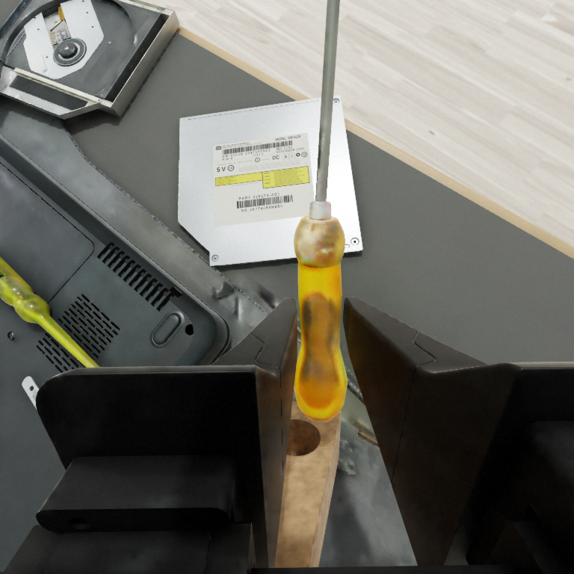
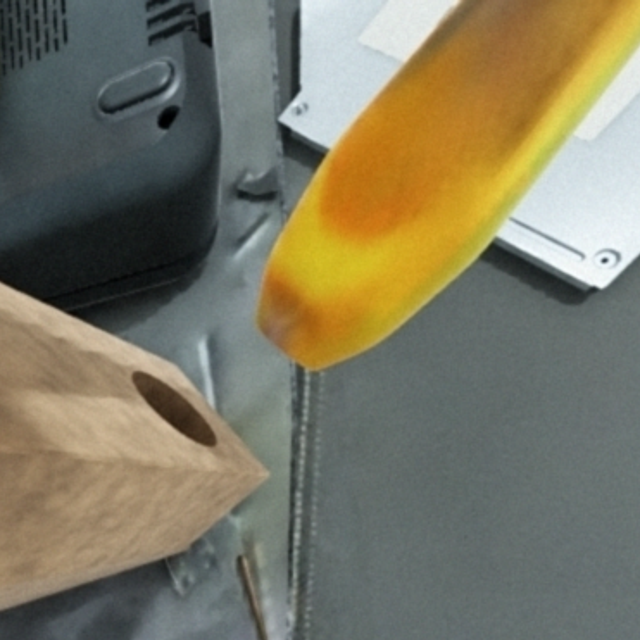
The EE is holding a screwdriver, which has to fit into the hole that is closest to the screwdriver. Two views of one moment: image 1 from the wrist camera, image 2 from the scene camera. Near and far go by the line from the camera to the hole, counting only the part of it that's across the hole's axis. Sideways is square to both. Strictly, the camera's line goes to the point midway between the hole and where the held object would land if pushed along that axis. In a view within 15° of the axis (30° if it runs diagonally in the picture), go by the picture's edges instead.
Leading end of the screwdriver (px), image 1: (319, 412)
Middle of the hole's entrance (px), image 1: (295, 435)
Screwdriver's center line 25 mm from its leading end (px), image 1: (320, 363)
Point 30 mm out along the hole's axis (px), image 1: (296, 379)
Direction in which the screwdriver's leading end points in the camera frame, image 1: [0.03, 0.93, 0.38]
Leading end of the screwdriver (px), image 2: (283, 347)
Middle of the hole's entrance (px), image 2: (176, 408)
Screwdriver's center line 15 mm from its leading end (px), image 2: (380, 231)
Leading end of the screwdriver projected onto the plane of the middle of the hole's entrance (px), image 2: (195, 445)
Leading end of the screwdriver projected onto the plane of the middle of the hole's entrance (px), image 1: (318, 450)
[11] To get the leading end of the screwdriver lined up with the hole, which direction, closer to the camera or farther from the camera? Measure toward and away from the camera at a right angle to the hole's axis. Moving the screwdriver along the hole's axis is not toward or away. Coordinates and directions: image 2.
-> Farther
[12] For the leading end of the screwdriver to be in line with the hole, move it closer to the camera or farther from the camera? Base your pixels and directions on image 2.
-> Farther
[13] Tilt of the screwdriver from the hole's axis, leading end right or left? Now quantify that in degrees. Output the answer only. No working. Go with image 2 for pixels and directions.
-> 3° right
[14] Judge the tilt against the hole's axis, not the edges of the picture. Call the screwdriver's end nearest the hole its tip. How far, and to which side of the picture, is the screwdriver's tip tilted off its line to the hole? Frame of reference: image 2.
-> 3° to the right
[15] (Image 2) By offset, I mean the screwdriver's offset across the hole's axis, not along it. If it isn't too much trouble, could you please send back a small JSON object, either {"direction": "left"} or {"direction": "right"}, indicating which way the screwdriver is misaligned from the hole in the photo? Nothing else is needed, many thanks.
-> {"direction": "right"}
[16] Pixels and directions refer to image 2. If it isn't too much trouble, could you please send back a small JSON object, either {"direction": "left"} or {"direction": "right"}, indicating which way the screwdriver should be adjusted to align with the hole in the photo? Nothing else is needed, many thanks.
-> {"direction": "left"}
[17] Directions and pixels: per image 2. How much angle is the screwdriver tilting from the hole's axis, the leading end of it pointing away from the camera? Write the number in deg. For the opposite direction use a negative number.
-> 6
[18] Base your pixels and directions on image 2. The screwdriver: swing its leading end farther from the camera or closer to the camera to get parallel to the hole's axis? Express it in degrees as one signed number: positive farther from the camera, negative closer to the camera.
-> -6
